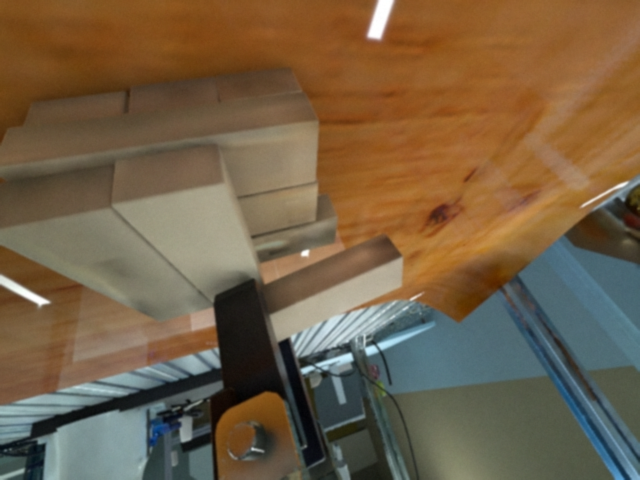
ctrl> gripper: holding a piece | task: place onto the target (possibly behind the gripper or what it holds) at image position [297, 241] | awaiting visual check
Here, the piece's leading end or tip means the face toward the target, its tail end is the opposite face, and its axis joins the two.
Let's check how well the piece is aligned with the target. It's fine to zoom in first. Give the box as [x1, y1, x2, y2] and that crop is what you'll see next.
[170, 110, 430, 370]
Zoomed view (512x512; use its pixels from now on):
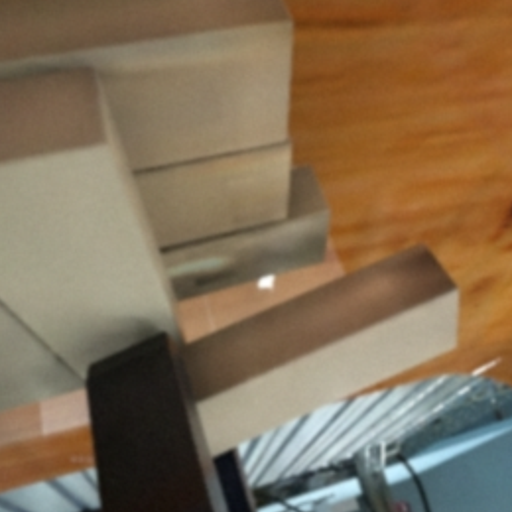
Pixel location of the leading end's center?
x=277, y=337
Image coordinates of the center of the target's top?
x=251, y=259
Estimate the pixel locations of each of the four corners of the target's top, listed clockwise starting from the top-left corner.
x=157, y=255, x=333, y=210, x=326, y=263, x=178, y=303
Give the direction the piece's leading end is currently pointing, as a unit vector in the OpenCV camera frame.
[-0.34, -0.67, 0.66]
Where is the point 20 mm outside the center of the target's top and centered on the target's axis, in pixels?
x=274, y=334
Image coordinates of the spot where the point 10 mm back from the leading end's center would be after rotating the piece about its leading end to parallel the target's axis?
x=290, y=378
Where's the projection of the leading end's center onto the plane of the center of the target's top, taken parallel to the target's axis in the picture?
x=255, y=266
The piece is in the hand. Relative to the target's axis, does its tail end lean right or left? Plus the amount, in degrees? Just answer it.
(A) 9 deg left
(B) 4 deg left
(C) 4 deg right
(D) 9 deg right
C
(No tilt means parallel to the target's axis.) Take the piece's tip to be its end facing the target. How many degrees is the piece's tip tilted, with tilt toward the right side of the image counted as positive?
-4°
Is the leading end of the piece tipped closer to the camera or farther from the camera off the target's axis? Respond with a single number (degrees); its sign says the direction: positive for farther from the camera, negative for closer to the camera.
+14
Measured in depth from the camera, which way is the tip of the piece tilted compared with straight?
Away from the camera
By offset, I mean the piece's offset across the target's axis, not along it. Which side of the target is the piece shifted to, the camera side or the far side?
The far side, 4.1 mm.
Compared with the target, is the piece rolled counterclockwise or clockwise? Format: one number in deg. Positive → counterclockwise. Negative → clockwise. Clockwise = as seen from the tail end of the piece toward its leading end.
+9
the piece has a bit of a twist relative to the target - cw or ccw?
ccw
